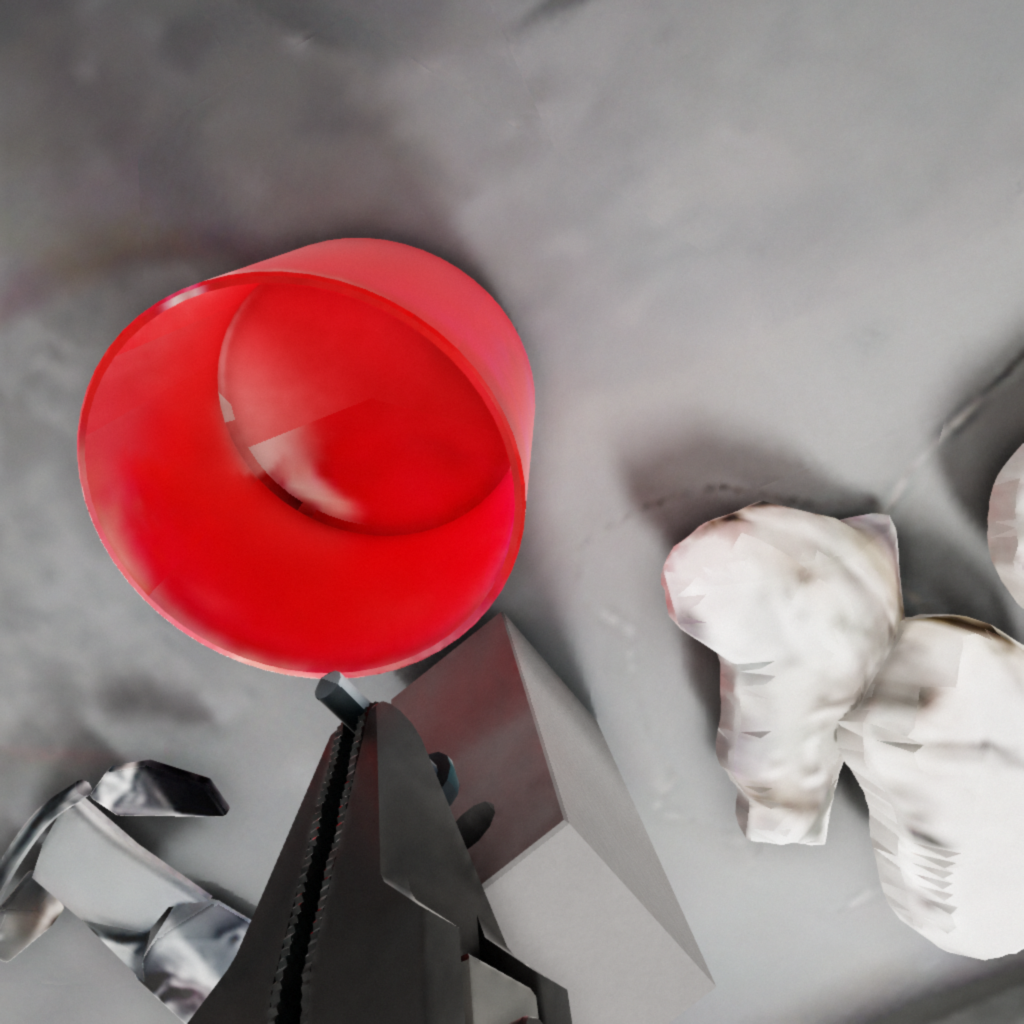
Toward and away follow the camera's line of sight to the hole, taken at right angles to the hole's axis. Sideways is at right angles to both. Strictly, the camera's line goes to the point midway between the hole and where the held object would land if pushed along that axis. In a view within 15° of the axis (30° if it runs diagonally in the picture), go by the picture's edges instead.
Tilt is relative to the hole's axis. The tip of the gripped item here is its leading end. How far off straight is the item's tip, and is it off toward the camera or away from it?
10.5°, away from the camera

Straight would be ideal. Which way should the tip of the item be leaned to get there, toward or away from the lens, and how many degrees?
Toward the lens, 10.5°

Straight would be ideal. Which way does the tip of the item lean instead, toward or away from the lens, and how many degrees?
Away from the lens, 10.5°
